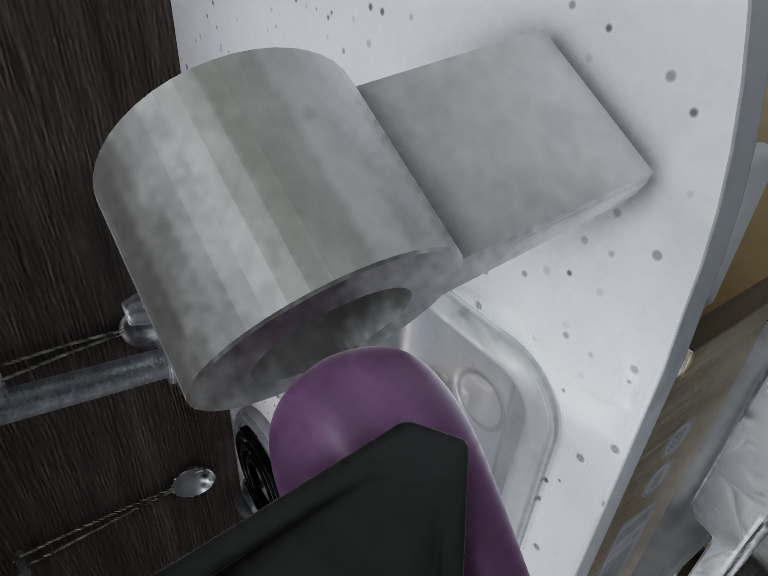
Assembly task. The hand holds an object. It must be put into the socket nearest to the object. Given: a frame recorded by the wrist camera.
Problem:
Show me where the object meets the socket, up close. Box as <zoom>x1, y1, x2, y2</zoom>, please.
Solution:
<zoom>0, 190, 350, 540</zoom>
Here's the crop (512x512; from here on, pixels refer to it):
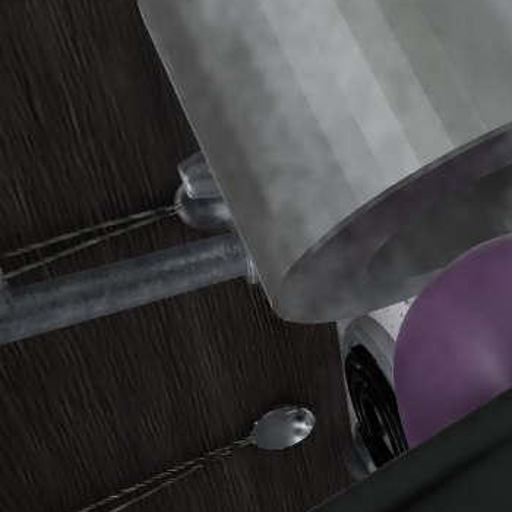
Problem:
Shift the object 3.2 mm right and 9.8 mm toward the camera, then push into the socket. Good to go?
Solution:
Not yet. That move goes the wrong way. Swing the object's rear end 2.3° right, pivoting on its leading end. Shift the object 3.2 mm right and 9.8 mm away from the camera. Then guide it straight in.
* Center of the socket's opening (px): (488, 215)
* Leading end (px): (478, 244)
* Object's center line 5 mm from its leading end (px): (494, 276)
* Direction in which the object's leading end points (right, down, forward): [-0.45, -0.85, 0.29]
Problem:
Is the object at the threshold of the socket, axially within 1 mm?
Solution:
No
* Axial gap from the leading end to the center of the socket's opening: 5.4 mm
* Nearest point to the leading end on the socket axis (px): (505, 246)
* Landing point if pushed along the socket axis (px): (461, 210)
